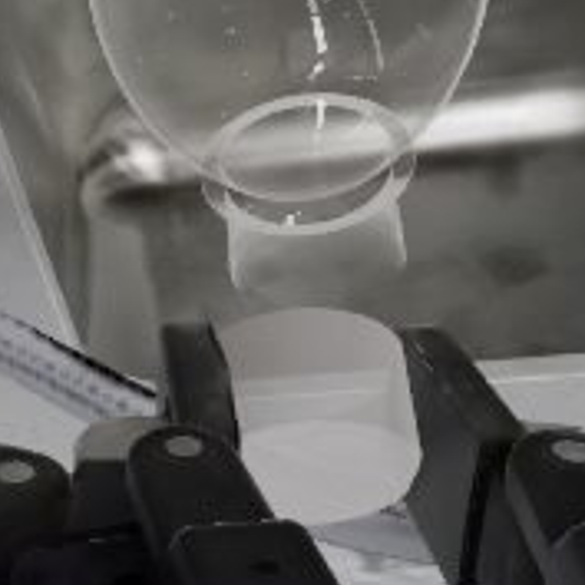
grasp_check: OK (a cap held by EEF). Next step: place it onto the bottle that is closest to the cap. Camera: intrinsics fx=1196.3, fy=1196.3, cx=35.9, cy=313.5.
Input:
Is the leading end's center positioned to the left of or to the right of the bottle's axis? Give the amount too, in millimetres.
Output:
left, 4.2 mm
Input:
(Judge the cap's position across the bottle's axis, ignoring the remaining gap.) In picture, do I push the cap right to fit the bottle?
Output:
Yes
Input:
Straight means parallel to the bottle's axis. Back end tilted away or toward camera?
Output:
toward
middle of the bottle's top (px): (306, 175)
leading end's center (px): (297, 368)
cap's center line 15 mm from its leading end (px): (308, 461)
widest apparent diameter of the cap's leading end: 211 px
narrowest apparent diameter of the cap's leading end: 112 px
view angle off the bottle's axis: 51°
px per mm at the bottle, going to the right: 6.5
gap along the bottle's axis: 34.5 mm
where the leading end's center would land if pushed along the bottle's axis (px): (279, 180)
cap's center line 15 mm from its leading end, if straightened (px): (307, 463)
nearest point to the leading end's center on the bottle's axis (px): (328, 364)
